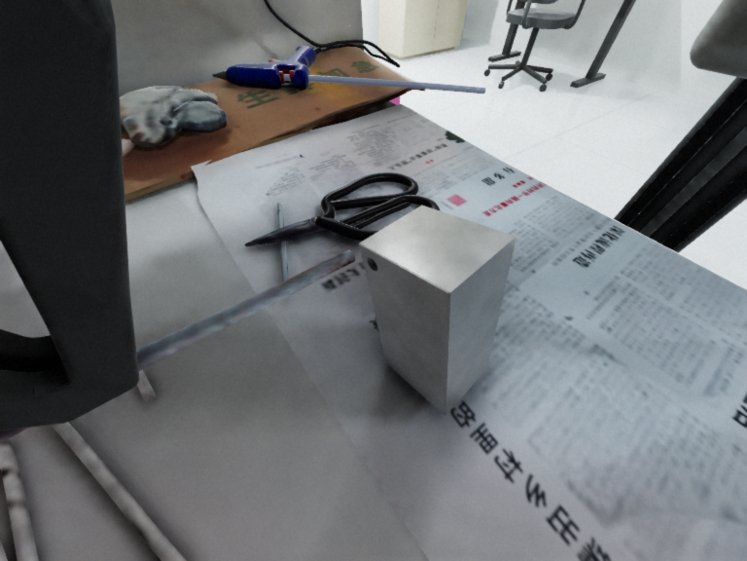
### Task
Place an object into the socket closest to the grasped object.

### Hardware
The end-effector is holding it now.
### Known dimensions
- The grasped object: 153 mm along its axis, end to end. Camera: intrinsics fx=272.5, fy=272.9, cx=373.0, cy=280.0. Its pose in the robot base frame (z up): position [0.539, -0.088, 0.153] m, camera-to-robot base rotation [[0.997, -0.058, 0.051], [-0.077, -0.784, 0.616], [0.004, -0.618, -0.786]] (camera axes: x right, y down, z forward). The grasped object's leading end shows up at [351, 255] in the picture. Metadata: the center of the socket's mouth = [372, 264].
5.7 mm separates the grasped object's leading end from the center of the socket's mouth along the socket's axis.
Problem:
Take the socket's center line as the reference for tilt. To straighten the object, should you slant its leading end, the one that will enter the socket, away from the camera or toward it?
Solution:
toward
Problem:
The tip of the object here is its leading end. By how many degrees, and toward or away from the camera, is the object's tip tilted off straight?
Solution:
4 degrees, away from the camera.
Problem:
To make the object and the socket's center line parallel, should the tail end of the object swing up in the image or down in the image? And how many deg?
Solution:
4° down
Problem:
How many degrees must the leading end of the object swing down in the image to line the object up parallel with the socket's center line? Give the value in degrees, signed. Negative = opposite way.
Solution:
-4
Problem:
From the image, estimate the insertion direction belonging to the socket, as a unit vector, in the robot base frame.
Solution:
[0.80, 0.60, 0.00]
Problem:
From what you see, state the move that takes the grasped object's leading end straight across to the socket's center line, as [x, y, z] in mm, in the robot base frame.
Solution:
[2.9, -3.8, -4.9]
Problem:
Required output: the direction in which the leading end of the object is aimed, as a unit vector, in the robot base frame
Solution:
[0.80, 0.59, -0.10]
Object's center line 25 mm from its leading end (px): [289, 287]
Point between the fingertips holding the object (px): [102, 388]
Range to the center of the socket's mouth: 10.3 cm
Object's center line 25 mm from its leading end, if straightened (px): [291, 293]
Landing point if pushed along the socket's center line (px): [363, 248]
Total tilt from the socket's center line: 6°
